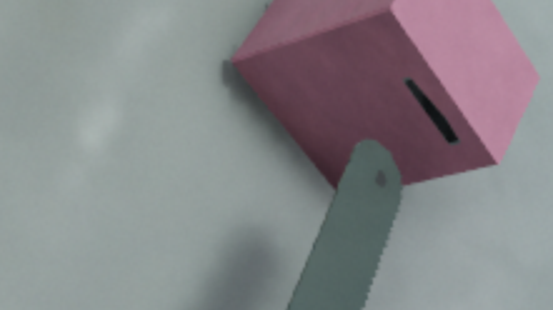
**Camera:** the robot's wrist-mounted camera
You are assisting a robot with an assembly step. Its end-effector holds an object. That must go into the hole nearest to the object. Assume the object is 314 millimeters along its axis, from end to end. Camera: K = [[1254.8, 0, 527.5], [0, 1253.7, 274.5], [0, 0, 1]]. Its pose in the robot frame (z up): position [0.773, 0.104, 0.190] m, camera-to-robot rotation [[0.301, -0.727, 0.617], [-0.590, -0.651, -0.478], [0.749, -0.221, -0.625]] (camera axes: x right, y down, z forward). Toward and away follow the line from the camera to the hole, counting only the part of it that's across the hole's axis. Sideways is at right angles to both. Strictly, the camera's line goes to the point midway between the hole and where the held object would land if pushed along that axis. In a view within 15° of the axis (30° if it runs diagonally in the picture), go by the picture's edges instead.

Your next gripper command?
Swing the object's rear end 5° to the left and 7° further from the camera, pivoting on its leading end. Move the object 3 mm to the right and 2 mm further from the camera. Then push it straight in.
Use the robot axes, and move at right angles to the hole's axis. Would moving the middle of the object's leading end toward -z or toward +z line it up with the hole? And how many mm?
1 mm -z
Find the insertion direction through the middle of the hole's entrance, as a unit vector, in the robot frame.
[1.00, 0.00, 0.00]
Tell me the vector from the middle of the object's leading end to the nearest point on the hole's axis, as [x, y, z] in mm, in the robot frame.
[0.0, -3.7, -0.6]
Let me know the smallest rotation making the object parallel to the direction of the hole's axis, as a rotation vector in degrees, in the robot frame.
[0, -9, -2]
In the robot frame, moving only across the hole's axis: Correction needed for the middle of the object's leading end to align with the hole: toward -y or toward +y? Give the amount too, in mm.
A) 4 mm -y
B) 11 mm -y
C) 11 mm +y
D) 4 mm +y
A
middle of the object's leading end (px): [387, 152]
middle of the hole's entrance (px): [432, 111]
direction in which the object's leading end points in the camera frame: [0.17, -0.70, 0.69]
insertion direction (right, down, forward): [0.30, -0.73, 0.62]
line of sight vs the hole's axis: 47°
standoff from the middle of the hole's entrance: 14 mm
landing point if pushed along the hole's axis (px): [420, 93]
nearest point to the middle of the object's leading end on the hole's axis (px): [401, 170]
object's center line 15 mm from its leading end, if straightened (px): [348, 222]
